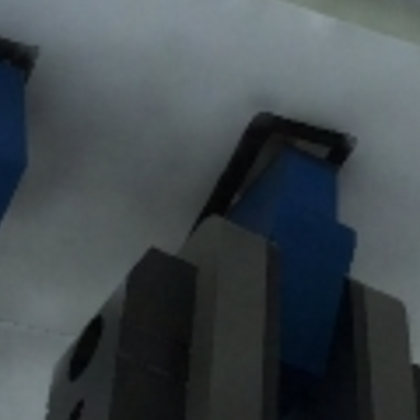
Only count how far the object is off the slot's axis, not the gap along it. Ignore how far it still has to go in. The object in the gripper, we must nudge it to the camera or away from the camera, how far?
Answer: Away from the camera, 1.5 mm.
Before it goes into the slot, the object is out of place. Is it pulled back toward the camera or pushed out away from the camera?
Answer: Pulled back
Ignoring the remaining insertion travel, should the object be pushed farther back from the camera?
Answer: Yes.
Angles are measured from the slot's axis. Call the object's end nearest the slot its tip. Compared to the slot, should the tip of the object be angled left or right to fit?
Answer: Left.
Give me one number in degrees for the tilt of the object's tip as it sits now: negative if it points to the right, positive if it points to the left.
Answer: -10°
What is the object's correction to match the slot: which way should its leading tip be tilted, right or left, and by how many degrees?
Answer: Left, 10 degrees
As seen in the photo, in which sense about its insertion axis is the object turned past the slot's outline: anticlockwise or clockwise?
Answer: clockwise
